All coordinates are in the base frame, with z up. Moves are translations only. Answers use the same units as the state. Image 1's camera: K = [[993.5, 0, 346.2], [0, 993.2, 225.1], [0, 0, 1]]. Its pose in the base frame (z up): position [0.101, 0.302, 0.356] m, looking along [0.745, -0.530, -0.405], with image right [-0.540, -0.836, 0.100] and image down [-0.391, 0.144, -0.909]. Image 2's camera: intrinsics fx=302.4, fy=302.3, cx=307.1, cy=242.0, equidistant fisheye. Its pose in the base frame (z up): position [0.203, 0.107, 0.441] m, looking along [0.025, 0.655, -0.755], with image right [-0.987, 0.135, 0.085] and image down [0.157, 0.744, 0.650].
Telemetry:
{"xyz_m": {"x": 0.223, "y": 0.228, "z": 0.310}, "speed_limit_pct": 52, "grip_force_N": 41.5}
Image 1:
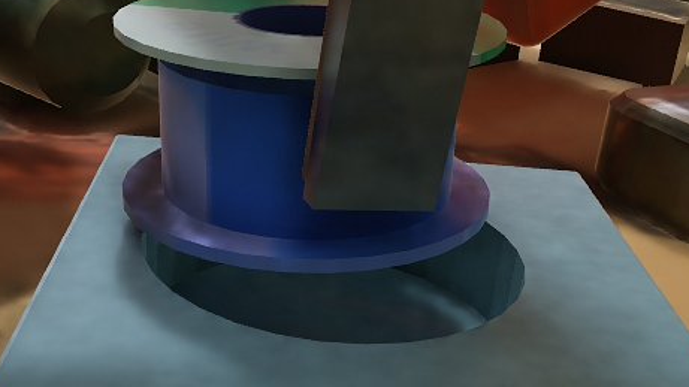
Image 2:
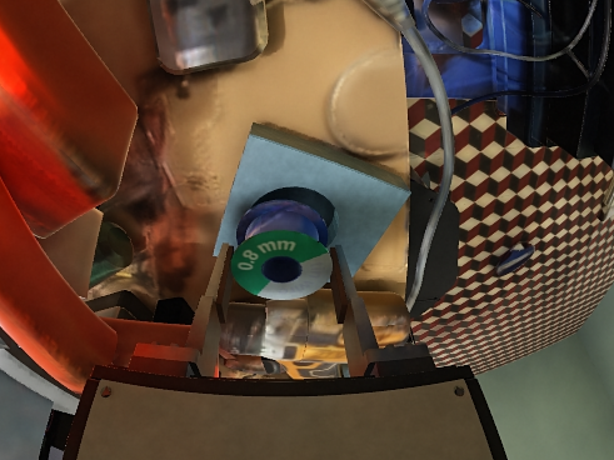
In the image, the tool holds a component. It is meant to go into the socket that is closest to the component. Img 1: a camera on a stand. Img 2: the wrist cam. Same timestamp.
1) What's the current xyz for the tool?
{"x": 0.223, "y": 0.228, "z": 0.310}
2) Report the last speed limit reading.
52%
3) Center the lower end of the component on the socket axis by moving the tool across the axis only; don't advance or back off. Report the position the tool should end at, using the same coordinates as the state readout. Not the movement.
{"x": 0.216, "y": 0.227, "z": 0.310}
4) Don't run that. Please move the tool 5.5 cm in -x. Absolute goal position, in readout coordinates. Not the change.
{"x": 0.168, "y": 0.228, "z": 0.310}
